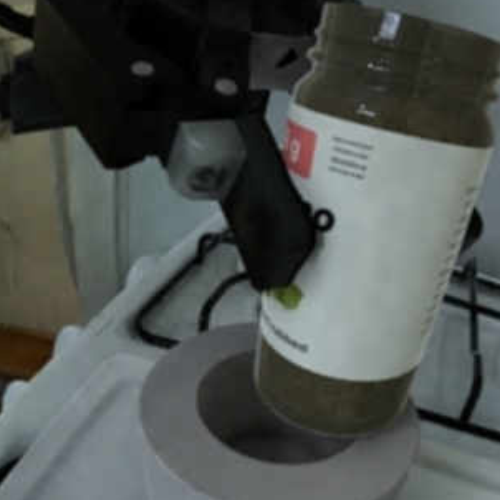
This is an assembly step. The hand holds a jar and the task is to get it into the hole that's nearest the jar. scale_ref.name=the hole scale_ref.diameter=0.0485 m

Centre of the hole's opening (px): (282, 399)
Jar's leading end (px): (330, 386)
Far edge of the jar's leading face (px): (336, 344)
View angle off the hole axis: 49°
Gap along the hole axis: 1.5 mm
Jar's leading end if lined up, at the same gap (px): (282, 395)
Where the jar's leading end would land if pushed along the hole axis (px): (329, 389)
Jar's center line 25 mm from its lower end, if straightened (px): (347, 314)

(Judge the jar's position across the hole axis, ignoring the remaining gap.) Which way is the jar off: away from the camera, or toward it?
away

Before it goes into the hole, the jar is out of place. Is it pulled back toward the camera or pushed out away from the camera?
Pushed out
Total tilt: 0°
